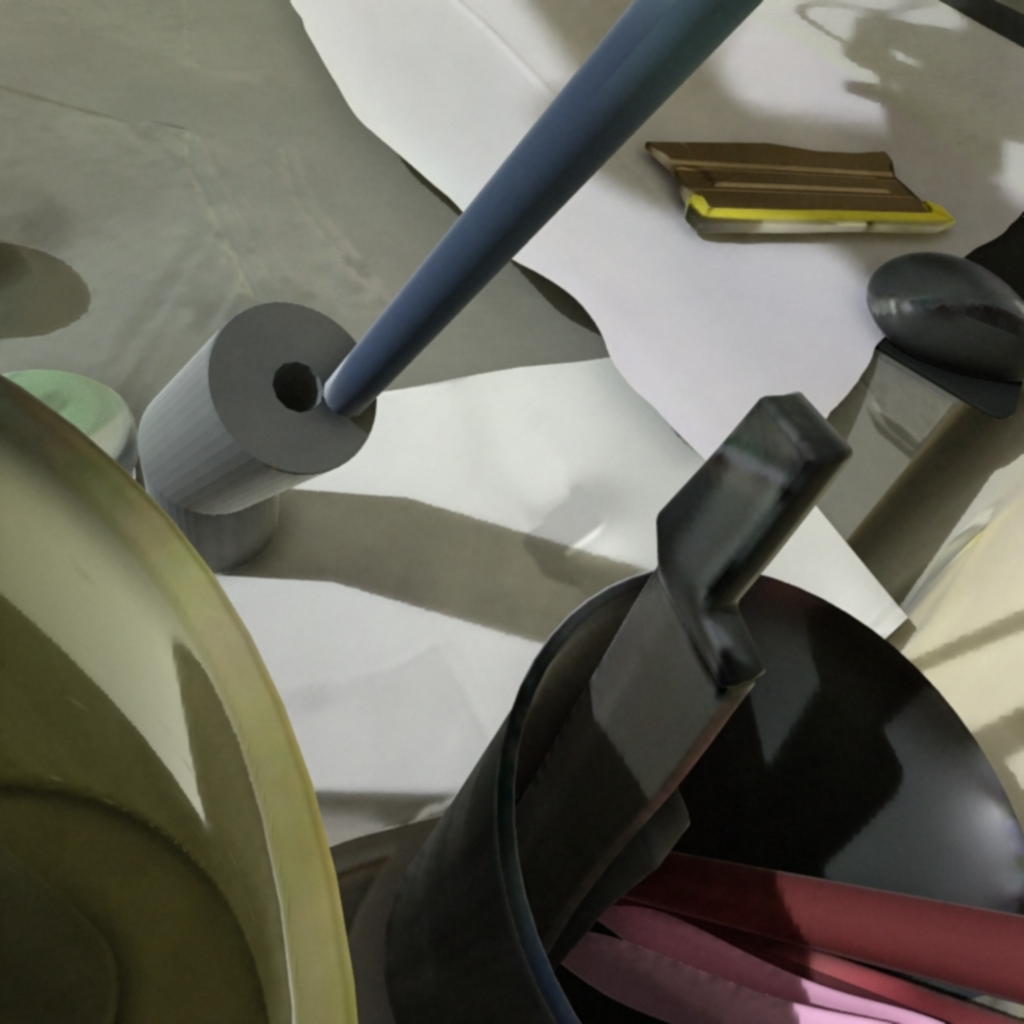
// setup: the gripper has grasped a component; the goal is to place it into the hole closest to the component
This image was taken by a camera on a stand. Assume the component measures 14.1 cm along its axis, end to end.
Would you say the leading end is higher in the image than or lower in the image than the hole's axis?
Lower
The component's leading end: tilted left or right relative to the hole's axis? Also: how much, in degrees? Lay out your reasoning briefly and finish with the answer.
Leading end at (344, 398)
50 mm back along its center line: (469, 257)
If it were straight, that would be at (499, 306)
The difference has a component of 29.8 px left
At about 6.26 px/mm, that's 29.8 / 6.26 = 4.8 mm
Its tail end leans asin(4.8 / 50) = 6° that way, so its leading end points right
So: 6 deg right
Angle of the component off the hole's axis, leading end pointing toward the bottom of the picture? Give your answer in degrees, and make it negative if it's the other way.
7
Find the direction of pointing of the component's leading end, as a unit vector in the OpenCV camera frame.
[-0.52, 0.27, 0.81]
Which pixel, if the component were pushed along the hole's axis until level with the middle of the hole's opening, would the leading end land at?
(340, 400)
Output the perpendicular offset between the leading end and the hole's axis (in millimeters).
8.5
